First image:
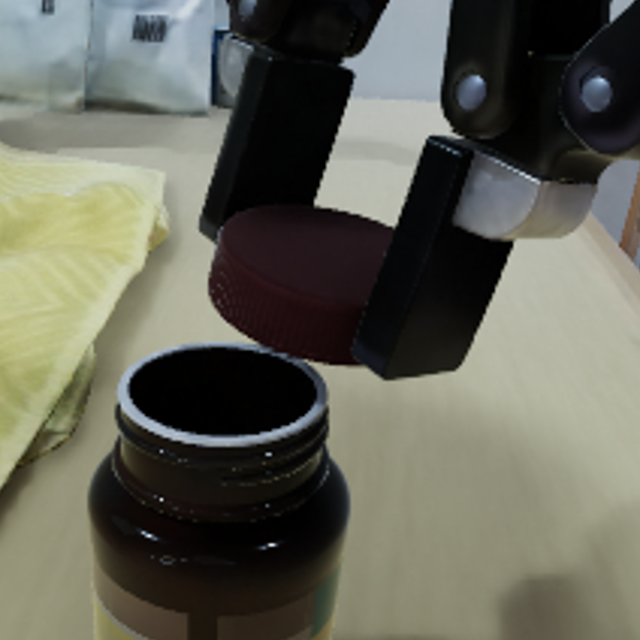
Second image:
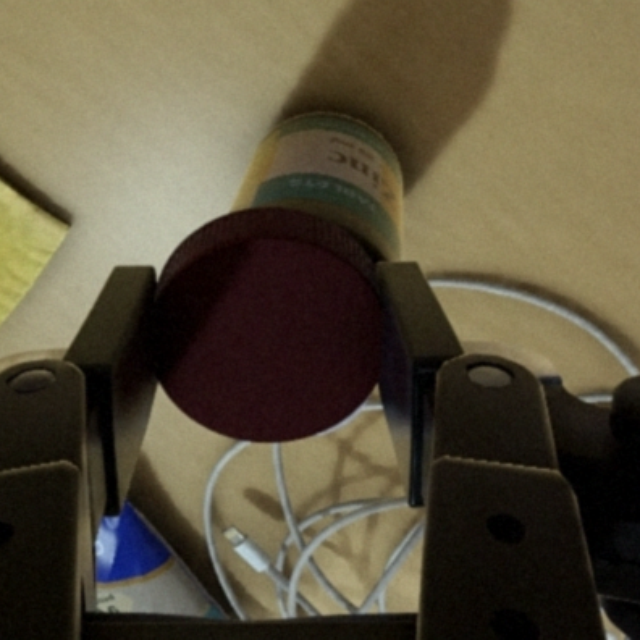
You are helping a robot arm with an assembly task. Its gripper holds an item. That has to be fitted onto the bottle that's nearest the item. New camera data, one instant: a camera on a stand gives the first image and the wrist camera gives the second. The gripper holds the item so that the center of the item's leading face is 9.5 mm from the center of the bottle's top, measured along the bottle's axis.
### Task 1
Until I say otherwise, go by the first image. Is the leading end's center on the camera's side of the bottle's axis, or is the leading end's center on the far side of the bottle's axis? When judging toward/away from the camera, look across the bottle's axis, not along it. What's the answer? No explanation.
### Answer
far side

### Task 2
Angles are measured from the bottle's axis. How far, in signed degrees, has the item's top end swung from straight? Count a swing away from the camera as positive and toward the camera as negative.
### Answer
-4°

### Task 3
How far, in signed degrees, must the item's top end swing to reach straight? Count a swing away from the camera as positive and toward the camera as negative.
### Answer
+4°

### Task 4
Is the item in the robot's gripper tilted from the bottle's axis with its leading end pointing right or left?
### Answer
left

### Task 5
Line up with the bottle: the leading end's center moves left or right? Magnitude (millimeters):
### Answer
16.2 mm left

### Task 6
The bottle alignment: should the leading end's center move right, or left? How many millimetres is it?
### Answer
16.2 mm left

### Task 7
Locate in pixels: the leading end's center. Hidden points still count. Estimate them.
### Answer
(321, 303)

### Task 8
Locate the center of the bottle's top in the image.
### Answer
(222, 386)

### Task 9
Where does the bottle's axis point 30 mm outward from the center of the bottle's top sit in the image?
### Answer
(227, 215)

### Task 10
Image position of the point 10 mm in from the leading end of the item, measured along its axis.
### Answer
(333, 253)

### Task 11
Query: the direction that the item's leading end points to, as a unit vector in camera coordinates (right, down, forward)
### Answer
[-0.13, 0.93, 0.33]

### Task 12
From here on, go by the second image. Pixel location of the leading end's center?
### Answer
(269, 310)

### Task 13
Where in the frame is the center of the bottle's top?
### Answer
(286, 371)

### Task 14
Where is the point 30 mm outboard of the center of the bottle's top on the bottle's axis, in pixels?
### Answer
(261, 496)

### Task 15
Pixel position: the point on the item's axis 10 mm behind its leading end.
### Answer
(268, 344)

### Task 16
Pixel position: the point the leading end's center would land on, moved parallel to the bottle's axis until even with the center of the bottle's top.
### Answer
(277, 280)

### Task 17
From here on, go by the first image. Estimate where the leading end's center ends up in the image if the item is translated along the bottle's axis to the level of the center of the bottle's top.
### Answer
(318, 351)

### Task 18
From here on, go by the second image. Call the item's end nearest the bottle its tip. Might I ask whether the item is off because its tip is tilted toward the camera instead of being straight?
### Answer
No

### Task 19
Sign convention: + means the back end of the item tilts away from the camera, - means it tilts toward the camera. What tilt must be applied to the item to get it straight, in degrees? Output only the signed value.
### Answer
+6

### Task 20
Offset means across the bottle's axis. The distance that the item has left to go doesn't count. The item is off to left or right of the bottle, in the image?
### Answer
Left

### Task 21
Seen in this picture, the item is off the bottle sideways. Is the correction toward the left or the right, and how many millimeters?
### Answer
Toward the right, 5.8 mm

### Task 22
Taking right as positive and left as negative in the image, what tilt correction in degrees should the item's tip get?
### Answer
8°
